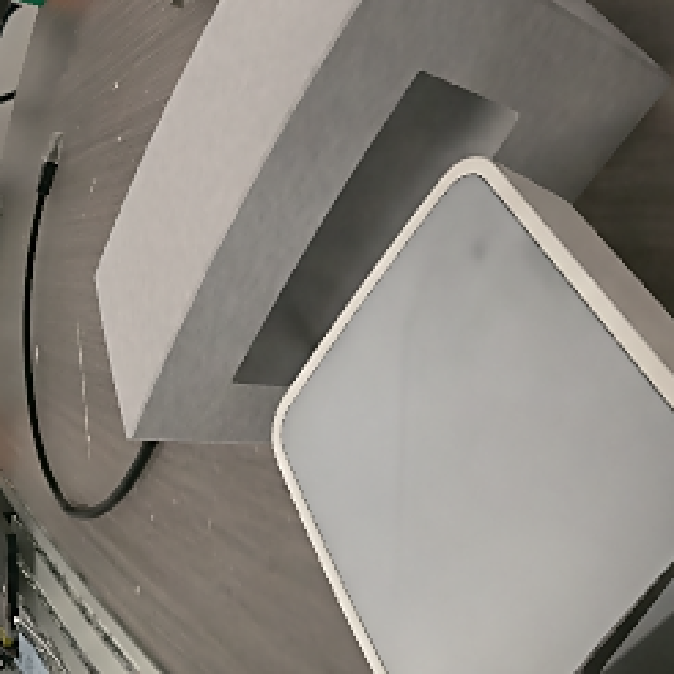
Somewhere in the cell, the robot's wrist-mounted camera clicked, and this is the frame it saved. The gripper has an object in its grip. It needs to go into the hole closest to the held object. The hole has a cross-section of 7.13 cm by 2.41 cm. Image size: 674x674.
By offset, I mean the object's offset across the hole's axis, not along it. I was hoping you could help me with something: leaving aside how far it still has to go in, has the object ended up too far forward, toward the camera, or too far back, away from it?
back

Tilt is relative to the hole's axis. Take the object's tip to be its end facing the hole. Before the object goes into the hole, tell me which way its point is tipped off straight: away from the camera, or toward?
Away

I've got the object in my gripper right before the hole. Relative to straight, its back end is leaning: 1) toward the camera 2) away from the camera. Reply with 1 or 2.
1

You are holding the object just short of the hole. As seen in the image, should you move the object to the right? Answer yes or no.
No

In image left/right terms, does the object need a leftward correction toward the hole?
Yes

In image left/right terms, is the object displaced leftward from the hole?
No

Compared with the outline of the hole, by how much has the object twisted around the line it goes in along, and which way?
Clockwise, 5.9°.

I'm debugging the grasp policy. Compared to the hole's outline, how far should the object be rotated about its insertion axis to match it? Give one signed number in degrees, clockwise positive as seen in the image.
-5.9°
